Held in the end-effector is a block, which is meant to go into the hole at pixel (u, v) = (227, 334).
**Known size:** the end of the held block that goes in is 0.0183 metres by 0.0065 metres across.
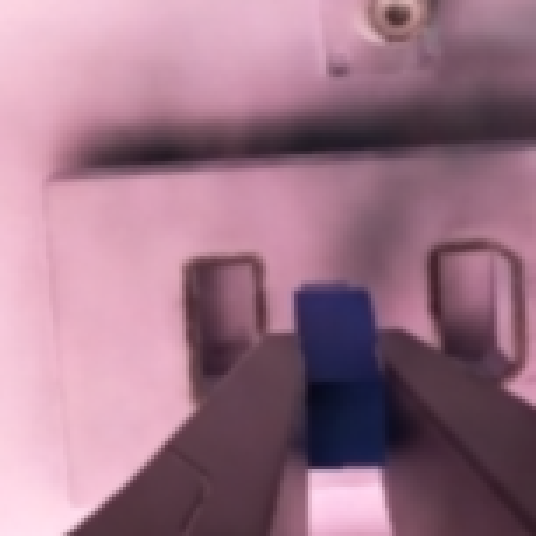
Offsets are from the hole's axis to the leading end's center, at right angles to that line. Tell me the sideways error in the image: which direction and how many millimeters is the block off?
Right, 13 mm
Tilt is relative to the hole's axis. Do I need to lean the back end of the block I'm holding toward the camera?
No.
